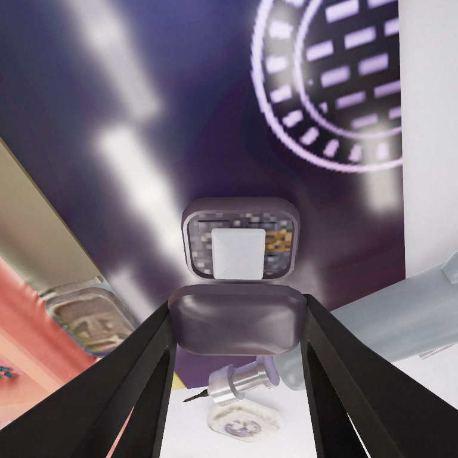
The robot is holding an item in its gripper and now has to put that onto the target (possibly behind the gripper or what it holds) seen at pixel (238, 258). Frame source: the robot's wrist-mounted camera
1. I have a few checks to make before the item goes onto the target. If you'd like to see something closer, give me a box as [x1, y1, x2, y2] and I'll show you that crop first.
[110, 160, 350, 400]
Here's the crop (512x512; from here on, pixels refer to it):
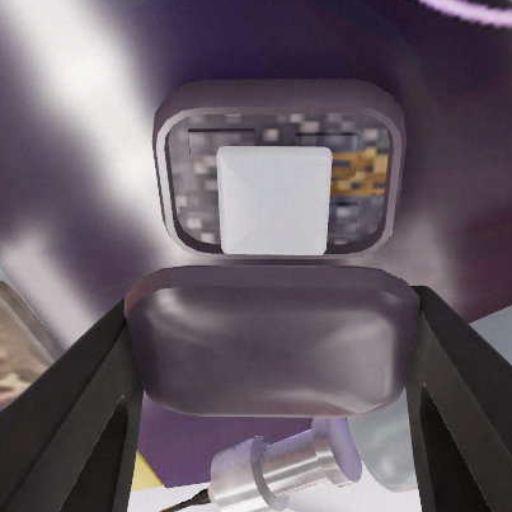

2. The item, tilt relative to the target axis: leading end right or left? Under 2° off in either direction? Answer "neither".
neither

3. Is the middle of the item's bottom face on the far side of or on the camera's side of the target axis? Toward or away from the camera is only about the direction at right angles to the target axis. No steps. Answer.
far side

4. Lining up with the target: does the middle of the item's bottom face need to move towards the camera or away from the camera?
towards

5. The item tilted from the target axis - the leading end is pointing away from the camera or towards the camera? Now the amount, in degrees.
5° towards

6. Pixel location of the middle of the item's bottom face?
[272, 339]

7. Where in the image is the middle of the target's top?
[273, 209]

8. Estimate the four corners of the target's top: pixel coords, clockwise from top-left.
[214, 154], [333, 155], [326, 258], [220, 256]

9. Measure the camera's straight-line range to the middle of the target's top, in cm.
12.8 cm

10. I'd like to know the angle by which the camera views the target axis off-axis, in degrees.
41

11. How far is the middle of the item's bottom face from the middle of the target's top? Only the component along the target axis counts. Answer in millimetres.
27 mm

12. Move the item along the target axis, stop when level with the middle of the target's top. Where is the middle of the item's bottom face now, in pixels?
[273, 223]

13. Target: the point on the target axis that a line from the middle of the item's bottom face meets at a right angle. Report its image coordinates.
[272, 325]

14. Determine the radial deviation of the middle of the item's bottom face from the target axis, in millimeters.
3
